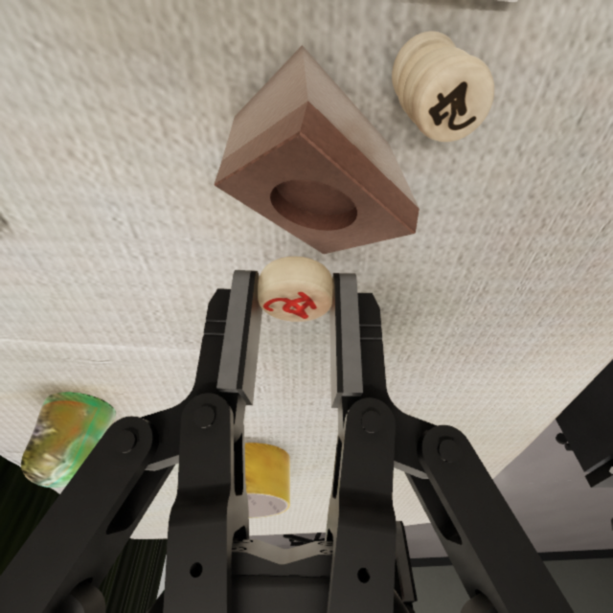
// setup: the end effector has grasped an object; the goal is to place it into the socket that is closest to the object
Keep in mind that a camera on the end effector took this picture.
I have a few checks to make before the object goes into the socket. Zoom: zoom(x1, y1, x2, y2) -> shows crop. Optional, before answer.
zoom(200, 170, 420, 390)
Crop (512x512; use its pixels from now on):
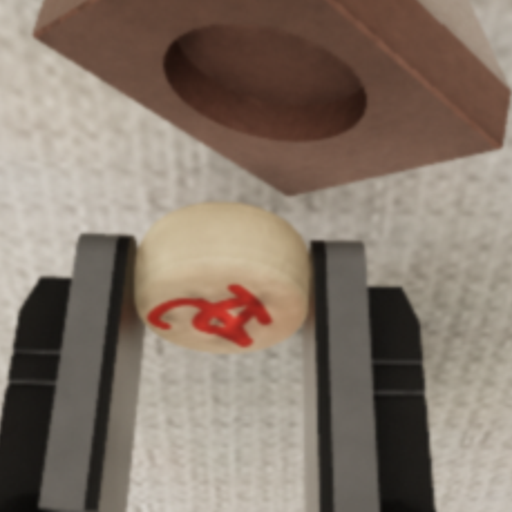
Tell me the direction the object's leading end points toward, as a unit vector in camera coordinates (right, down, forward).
[0.02, -0.85, 0.53]
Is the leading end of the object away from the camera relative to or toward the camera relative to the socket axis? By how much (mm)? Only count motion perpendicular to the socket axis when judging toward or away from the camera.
2.9 mm away
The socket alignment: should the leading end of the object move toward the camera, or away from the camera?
Toward
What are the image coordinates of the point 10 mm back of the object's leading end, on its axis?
[221, 308]
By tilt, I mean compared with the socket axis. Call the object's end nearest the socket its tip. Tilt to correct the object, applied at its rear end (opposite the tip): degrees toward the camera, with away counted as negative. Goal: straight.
-17.4°
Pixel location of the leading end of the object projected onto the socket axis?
[226, 242]
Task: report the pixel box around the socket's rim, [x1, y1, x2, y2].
[163, 23, 366, 141]
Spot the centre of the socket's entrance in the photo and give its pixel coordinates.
[264, 89]
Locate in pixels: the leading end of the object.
[224, 249]
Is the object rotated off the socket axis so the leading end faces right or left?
Left
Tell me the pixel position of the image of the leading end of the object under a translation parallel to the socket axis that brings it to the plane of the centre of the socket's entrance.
[261, 98]
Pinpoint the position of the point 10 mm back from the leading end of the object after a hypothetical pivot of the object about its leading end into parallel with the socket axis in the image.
[208, 315]
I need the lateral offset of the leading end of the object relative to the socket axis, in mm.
2.9
